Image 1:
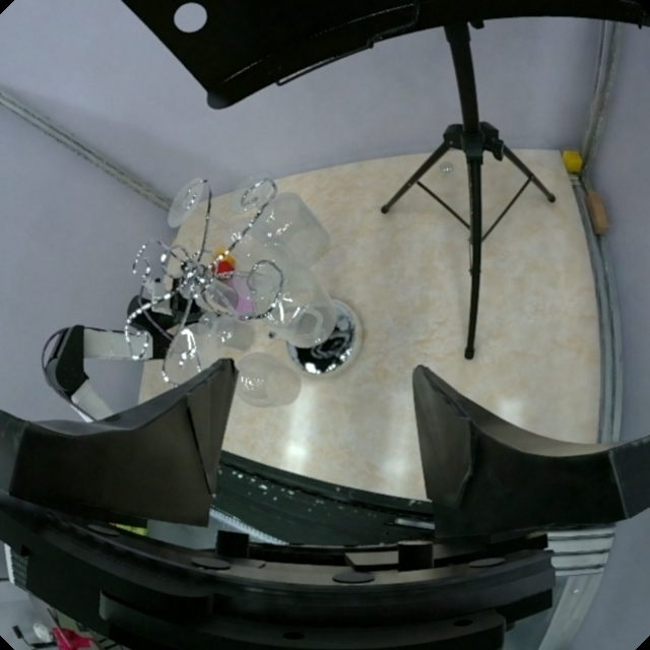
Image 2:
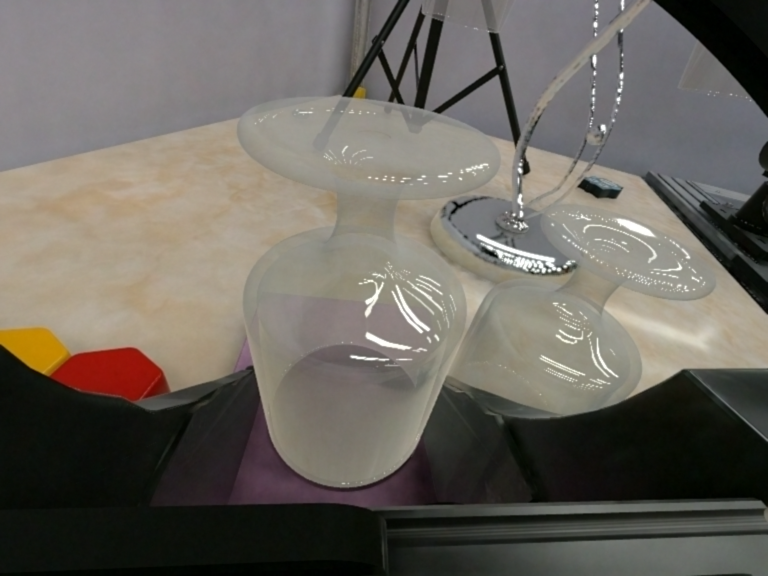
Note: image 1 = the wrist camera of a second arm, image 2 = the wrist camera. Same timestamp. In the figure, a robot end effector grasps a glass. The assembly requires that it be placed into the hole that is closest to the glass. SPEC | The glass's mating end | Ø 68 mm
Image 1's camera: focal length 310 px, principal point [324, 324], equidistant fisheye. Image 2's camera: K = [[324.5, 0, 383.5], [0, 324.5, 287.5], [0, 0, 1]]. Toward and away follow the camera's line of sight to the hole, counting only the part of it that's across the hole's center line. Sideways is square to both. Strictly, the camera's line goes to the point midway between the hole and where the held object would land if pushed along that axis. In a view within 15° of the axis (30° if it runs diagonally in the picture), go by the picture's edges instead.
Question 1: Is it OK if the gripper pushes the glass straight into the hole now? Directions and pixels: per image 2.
Not yet. Tilt the glass's rear end 3° right, pivoting on its leading end. Then guide it straight in.
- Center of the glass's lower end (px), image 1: [226, 302]
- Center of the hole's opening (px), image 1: [227, 302]
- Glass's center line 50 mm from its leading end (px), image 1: [211, 294]
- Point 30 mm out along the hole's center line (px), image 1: [218, 298]
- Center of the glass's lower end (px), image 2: [348, 402]
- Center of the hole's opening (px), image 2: [347, 404]
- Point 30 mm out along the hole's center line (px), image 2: [355, 363]
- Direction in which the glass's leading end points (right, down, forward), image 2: [-0.12, 0.76, 0.64]
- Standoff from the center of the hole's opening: 2.0 mm
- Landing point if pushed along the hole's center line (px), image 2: [348, 404]
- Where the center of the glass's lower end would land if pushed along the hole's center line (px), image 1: [227, 302]
